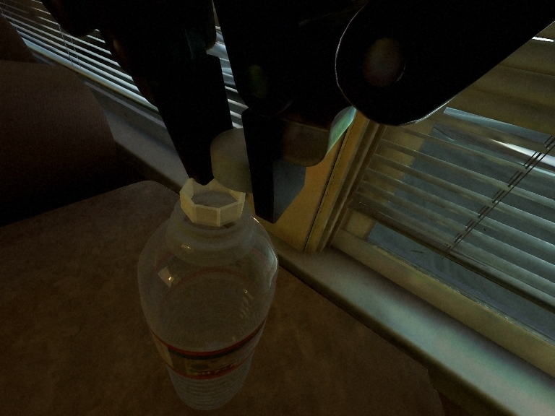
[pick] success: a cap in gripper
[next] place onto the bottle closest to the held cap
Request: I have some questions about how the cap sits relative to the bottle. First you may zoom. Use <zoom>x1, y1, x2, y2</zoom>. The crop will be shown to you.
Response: <zoom>110, 80, 350, 320</zoom>
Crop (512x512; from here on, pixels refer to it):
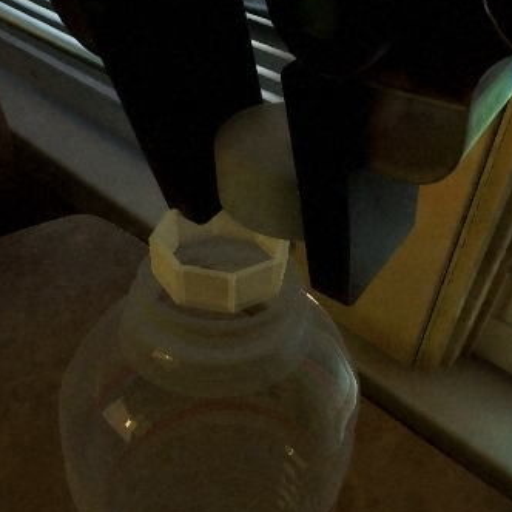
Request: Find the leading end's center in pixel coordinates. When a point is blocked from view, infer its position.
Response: (301, 191)
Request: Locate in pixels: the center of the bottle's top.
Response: (223, 234)
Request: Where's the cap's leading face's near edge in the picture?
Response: (303, 242)
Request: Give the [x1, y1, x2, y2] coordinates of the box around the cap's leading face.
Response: [218, 151, 381, 242]
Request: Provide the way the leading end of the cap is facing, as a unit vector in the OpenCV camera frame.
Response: [-0.09, 0.73, 0.68]
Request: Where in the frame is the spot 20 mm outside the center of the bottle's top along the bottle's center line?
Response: (224, 119)
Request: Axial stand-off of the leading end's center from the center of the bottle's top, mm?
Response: 6.1 mm
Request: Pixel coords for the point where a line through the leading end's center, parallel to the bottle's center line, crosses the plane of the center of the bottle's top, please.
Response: (298, 220)
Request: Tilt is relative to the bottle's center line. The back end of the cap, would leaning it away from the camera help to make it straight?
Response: Yes
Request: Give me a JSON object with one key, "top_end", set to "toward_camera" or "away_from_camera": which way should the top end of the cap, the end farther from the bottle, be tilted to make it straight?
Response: {"top_end": "away_from_camera"}
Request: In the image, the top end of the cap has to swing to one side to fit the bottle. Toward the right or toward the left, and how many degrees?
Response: Toward the right, 6°
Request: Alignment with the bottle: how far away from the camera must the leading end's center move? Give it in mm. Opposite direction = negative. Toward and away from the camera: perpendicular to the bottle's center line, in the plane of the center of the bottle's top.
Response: -6.4
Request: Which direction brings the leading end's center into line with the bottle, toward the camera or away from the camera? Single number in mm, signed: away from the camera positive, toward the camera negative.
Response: -6.4
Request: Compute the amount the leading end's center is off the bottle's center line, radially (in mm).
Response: 14.2 mm
